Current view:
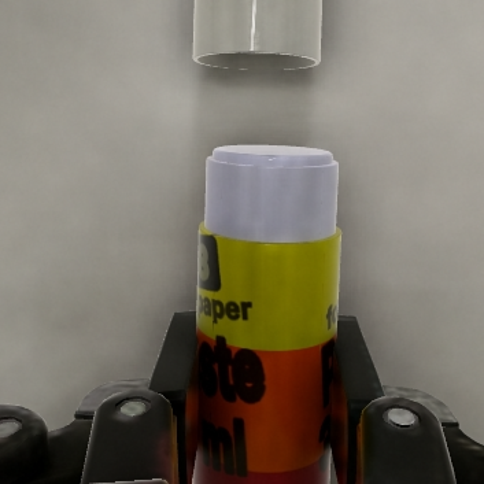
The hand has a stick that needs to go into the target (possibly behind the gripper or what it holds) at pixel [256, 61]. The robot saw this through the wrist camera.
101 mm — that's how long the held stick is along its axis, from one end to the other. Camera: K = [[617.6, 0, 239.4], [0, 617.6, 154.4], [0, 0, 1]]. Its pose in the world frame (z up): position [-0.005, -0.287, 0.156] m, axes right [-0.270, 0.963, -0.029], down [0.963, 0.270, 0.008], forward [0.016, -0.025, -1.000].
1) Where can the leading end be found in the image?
(272, 149)

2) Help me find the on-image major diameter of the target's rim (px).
119 px

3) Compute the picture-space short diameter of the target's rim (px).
17 px

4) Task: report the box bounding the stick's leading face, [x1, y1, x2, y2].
[212, 144, 333, 155]

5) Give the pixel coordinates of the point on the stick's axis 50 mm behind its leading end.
(264, 385)

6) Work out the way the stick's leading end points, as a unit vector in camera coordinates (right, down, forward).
[0.03, -0.99, -0.10]

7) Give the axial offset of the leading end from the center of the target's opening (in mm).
20.0 mm

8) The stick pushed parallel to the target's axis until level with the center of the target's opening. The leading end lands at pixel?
(275, 51)

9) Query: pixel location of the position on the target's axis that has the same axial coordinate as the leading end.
(253, 149)

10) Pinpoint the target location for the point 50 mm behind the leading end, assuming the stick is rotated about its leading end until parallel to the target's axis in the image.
(265, 394)

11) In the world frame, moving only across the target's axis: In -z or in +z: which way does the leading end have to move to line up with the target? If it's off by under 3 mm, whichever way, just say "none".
-z

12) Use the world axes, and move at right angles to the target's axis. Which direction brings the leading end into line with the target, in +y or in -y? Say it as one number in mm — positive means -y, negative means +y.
3.8

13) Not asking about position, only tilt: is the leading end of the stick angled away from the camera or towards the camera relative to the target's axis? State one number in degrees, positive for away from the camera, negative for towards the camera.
-5

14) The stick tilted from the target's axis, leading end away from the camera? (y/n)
no

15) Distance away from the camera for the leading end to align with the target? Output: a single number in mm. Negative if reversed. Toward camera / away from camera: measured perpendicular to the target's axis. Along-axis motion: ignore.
15.7

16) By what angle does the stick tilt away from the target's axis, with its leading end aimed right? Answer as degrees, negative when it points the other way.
0

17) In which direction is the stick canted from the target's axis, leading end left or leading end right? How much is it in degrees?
0°

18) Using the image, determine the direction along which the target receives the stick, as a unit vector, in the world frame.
[-0.97, -0.24, 0.00]
